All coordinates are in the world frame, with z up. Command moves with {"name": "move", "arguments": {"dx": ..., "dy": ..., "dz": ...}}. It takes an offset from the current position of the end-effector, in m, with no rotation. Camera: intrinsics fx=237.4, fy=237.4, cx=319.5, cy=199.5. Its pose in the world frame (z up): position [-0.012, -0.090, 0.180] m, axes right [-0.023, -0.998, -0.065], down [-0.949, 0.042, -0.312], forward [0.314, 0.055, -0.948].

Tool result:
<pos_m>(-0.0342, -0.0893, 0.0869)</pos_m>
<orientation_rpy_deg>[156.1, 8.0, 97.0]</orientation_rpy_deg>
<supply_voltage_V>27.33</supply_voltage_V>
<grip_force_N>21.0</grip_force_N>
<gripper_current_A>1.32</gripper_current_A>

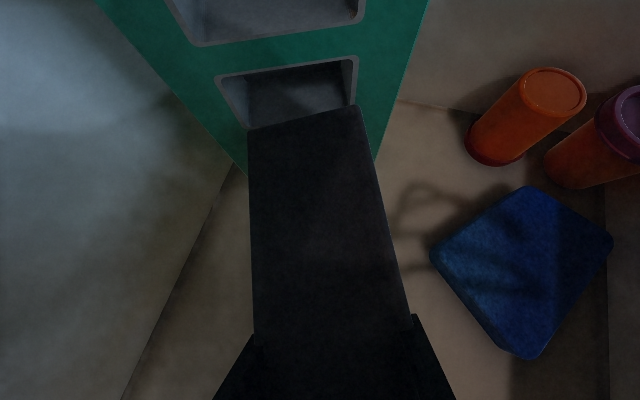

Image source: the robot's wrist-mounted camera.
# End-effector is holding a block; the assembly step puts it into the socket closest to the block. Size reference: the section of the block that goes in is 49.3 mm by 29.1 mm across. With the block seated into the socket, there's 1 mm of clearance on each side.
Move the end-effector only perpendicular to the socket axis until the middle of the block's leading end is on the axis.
{"name": "move", "arguments": {"dx": -0.0004, "dy": 0.0044, "dz": 0.0117}}
